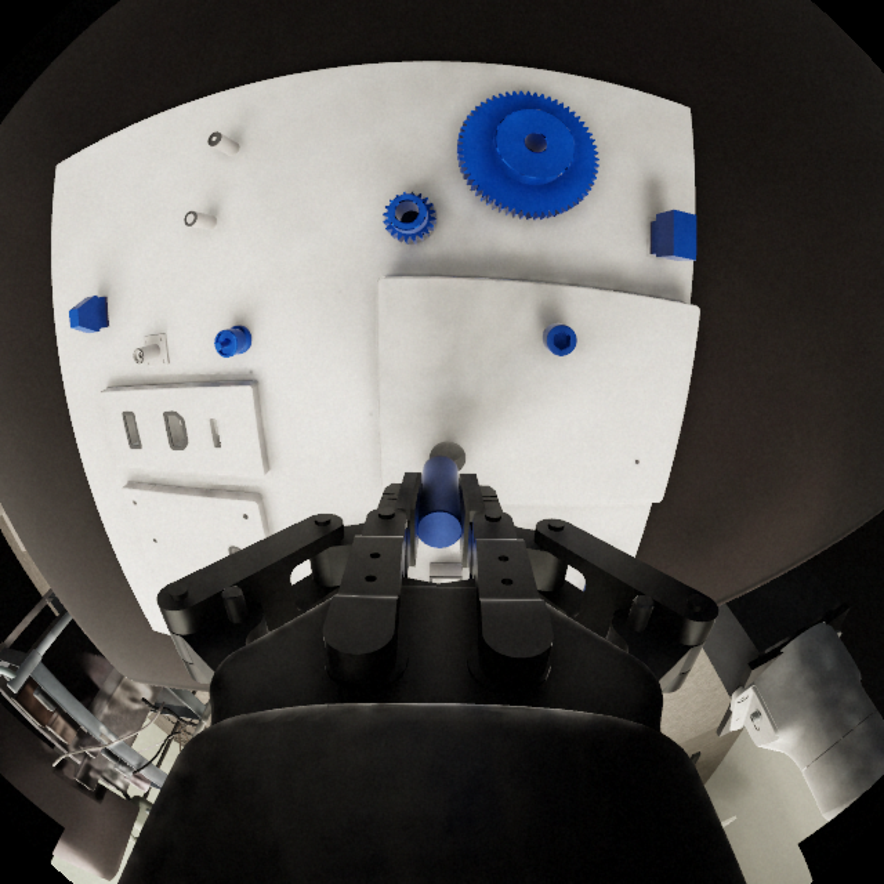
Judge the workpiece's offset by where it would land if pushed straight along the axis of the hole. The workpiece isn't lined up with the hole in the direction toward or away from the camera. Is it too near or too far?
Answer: Too far
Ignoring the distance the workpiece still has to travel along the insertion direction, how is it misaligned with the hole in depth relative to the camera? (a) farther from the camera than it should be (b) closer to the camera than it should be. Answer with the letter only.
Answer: a
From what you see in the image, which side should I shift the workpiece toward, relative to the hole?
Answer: The right
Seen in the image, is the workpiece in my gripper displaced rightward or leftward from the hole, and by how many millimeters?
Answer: Leftward, 3.3 mm
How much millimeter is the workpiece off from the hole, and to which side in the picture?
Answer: 3.3 mm to the left
